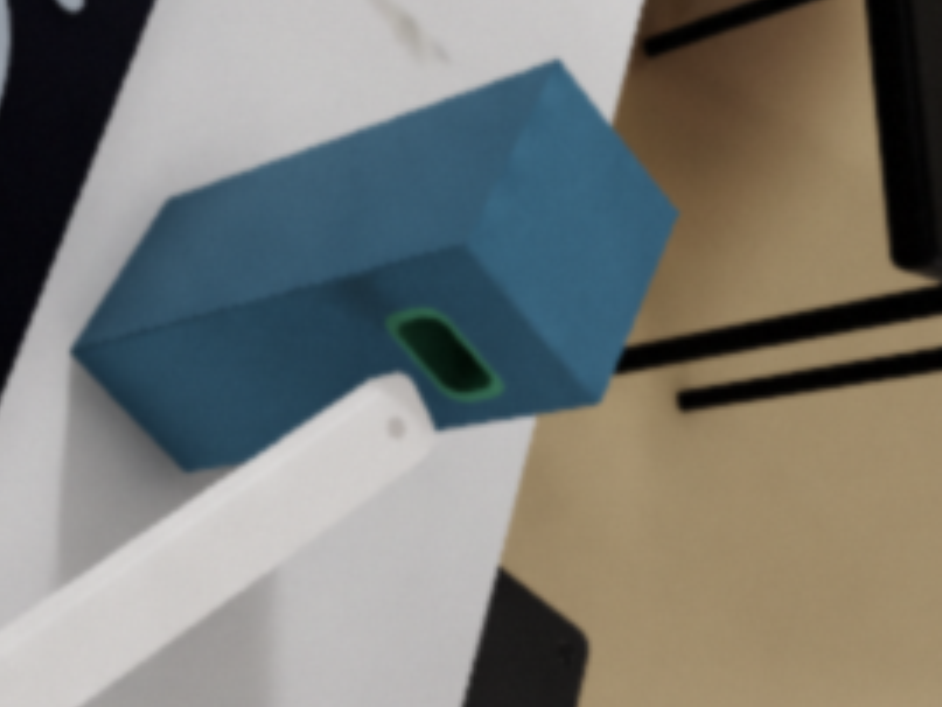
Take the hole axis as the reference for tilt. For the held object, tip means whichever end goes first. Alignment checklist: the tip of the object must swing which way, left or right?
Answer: left
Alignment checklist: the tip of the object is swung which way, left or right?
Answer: right
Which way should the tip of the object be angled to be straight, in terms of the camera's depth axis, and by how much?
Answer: Toward the camera, 8°
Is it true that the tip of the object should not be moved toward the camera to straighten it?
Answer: No
